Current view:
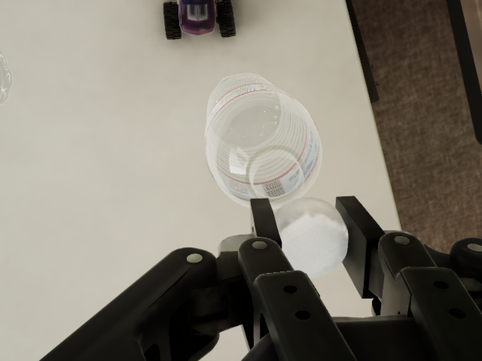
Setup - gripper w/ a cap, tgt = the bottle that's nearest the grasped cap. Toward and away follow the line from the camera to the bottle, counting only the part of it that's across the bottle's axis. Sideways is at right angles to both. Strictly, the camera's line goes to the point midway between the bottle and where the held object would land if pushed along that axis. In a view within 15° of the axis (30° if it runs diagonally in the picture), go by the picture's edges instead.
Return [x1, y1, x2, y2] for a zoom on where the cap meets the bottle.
[220, 110, 400, 290]
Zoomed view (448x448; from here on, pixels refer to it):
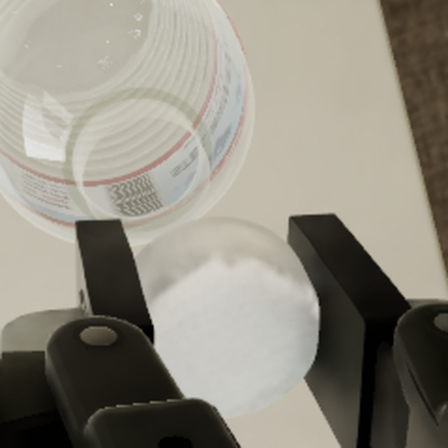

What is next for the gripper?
Swing the cap's tail end 3° to the right and 3° toward the viewer, pivoting on its leading end. Move the cap 9.7 mm toward the viewer. Then slide it straight on.

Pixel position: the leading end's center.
(211, 301)

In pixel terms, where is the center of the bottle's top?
(146, 179)

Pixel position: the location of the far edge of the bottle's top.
(173, 233)

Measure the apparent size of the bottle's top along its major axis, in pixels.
130 px

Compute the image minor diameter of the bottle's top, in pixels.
119 px

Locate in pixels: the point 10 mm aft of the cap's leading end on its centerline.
(225, 336)

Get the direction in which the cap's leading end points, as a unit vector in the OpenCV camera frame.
[-0.06, -0.39, 0.92]

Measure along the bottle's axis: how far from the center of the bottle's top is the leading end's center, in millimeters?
31.8 mm

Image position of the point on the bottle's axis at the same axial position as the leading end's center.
(180, 250)

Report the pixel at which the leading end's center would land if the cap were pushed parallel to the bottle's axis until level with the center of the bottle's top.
(173, 223)
